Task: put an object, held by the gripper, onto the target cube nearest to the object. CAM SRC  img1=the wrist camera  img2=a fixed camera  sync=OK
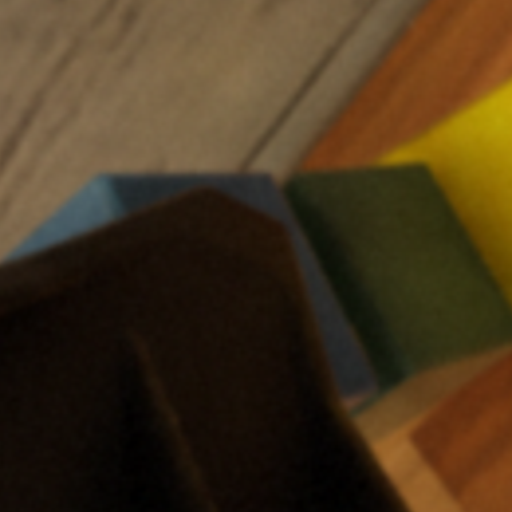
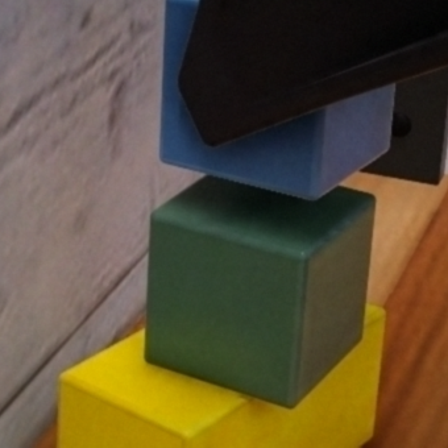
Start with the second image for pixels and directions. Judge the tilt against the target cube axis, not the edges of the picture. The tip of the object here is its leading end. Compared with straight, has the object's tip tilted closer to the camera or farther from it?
Closer to the camera.
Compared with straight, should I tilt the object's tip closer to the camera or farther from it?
Farther from the camera.
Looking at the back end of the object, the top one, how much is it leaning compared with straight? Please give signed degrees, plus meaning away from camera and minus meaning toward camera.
+2°
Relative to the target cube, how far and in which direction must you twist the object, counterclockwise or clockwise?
Twist it 2° counterclockwise.
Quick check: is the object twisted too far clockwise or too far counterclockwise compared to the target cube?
clockwise
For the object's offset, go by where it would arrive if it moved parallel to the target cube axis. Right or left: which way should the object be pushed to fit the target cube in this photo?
It should be pushed to the left.
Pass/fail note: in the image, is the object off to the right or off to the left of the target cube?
Off to the right
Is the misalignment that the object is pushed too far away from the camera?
Yes
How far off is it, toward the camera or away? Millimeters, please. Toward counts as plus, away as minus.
-1.1 mm
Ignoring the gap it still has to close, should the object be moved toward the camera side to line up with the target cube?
Yes
